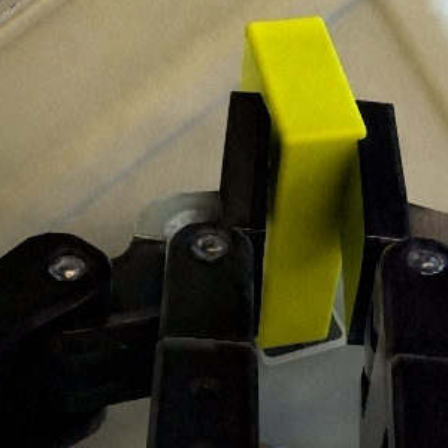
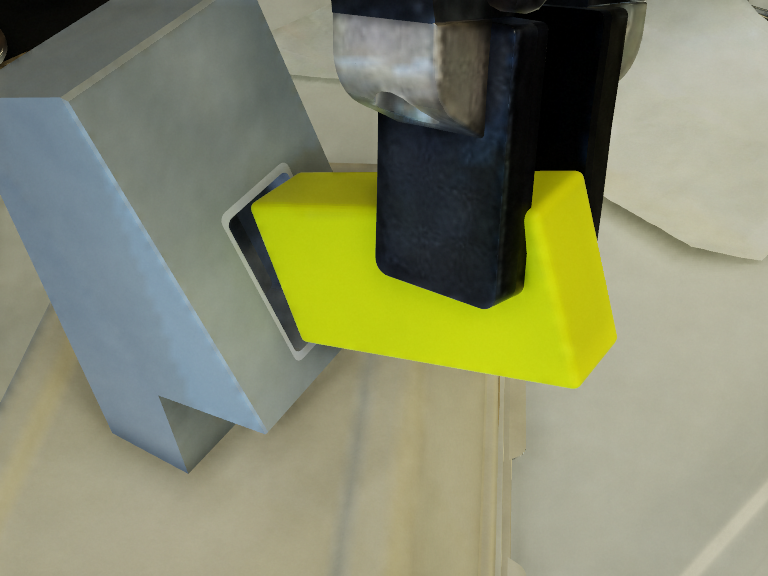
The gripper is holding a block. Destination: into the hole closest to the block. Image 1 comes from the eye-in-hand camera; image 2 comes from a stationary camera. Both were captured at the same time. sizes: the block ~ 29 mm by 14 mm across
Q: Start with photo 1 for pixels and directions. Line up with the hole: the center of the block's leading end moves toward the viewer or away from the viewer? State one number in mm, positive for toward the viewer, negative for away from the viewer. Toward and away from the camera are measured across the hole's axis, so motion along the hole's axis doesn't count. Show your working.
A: Photo 1: leading end at (275, 285), hole at (275, 287)
Photo 2: leading end at (300, 257), hole at (291, 264)
Let g be the gap along the axis, d the offset away from photo 1's camera, and s the offset to the right in photo 1
s ≈ 0.0 mm
In photo 1 it looks 0.3 mm out along the axis: 0.64 g + 0.77 d = 0.3
In photo 2 it looks -1.5 mm across the axis (down is positive): 0.95 d + 0.31 s = -1.5
Solving: g = 2.4 mm, d = -1.6 mm
Answer: -1.6
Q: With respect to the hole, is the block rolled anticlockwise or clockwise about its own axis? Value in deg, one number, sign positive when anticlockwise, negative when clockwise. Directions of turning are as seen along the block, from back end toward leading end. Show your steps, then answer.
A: Across its leading end, its midline runs from (241, 290) to (309, 280)
Matched to the hole, that would run from (243, 294) to (308, 276)
So it's rolled about 9° clockwise
Answer: -9
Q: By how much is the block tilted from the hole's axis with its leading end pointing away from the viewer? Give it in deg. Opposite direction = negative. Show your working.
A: If it were straight, the block would be seen about 40° from end-on
It's seen about 37° from end-on
Its back end leans 40 - 37 = 3° toward the viewer, so its leading end points away from the viewer
Answer: 3
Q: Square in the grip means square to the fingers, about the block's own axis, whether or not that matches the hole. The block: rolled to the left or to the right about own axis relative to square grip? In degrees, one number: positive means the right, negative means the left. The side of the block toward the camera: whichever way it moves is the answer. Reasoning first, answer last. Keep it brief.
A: Across its leading end, its midline runs from (241, 290) to (309, 280)
Square in the fingers, that would run from (240, 283) to (310, 288)
So it's rolled about 15° to the right
Answer: 15
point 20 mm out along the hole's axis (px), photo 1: (284, 219)
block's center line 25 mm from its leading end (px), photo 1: (286, 204)
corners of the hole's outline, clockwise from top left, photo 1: (211, 240), (283, 223), (345, 337), (267, 359)
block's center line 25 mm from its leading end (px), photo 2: (402, 266)
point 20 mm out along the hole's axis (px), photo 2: (371, 278)
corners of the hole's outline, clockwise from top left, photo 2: (226, 222), (285, 169), (347, 299), (297, 354)
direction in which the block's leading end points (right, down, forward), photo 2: [-0.75, -0.08, 0.66]
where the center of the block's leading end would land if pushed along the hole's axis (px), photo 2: (291, 256)
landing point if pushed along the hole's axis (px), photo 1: (274, 293)
